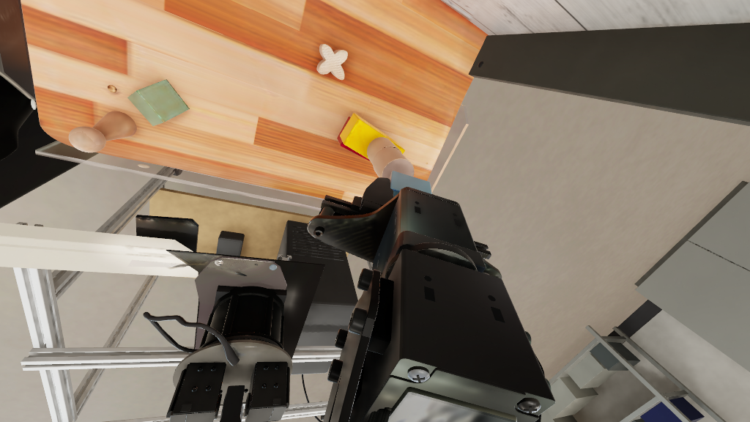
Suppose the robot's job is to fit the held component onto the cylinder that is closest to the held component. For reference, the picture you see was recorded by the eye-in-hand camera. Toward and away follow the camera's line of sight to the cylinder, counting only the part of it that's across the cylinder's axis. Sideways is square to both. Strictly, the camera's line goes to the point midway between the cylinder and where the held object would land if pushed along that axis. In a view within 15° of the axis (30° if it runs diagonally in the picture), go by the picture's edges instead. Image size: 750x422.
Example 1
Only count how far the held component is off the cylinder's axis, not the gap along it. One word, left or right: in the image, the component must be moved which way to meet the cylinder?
right

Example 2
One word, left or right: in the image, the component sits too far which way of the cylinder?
left
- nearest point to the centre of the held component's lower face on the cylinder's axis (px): (410, 190)
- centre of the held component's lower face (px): (404, 193)
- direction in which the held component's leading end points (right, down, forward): [0.10, -0.53, 0.84]
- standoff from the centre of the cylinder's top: 29 mm

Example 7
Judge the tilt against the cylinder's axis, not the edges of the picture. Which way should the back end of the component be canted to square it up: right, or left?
It should be canted right.
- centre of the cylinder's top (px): (398, 175)
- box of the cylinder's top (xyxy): [381, 158, 414, 190]

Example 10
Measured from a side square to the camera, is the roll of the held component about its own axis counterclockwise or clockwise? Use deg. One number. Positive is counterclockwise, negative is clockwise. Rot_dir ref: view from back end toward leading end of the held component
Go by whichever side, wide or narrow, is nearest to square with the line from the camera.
-19
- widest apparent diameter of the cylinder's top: 35 px
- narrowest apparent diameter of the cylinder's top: 30 px
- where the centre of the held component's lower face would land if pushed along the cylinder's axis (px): (392, 177)
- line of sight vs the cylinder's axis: 31°
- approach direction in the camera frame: [-0.25, -0.51, 0.82]
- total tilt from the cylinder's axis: 21°
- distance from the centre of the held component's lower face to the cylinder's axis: 5 mm
